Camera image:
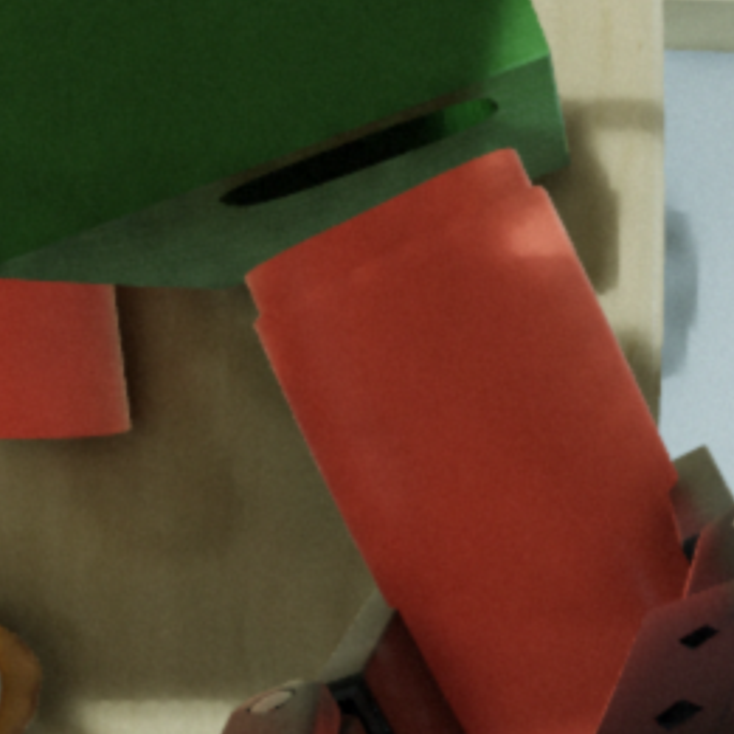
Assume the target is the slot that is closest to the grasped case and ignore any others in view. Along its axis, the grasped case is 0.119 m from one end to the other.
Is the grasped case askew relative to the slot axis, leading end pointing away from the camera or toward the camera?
away
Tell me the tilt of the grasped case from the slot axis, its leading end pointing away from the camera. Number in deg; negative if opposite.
2
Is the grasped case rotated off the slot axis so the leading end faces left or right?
left
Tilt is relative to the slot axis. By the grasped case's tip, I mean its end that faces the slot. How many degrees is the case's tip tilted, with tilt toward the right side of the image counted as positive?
-6°
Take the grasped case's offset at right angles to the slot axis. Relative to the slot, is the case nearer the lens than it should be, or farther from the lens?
Nearer
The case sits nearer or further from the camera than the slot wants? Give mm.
Nearer, 10.7 mm.
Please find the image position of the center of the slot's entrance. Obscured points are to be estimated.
(358,155)
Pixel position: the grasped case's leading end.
(380,217)
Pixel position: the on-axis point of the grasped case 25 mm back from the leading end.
(459,387)
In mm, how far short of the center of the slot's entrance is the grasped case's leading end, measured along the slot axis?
11.3 mm
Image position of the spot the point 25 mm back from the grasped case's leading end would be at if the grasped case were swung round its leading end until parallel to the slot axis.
(441,394)
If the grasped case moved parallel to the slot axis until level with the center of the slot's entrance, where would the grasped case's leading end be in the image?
(354,139)
